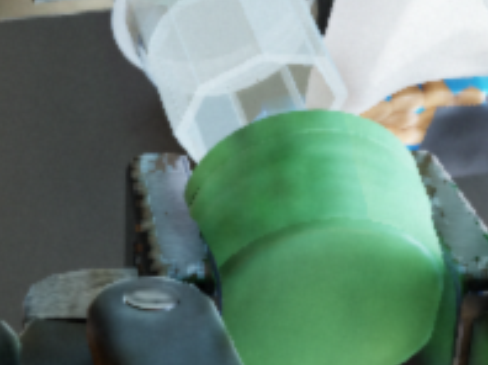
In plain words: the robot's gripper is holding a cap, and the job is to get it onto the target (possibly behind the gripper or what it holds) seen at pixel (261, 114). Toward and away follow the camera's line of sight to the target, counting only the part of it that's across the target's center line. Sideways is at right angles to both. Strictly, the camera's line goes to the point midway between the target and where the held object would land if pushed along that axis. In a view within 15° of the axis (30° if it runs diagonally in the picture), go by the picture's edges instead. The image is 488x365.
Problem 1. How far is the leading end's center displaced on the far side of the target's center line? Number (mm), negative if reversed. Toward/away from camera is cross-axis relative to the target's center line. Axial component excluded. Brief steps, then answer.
Leading end at (299, 201), target at (261, 114)
Gap along the axis ≈ 13.9 mm
Pushed straight on, it lands at (261, 111)
Its miss has a component of 2.6 px toward the camera
Scale that way ≈ 5.37 px/mm
Offset = 2.6 / 5.37 = 0.5 mm
Answer: -0.5
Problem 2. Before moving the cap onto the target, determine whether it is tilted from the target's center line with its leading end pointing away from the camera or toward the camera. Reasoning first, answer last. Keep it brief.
Leading end at (299, 201)
10 mm back along its center line: (313, 263)
If it were straight, that would be at (329, 272)
The difference has a component of 11.5 px toward the camera
At about 5.1 px/mm, that's 11.5 / 5.1 = 2.3 mm
Its tail end leans asin(2.3 / 10) = 13° that way, so its leading end points away from the camera
Answer: Away
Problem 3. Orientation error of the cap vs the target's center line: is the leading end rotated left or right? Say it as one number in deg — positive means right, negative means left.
7
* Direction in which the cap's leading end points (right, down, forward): [0.03, -0.66, 0.75]
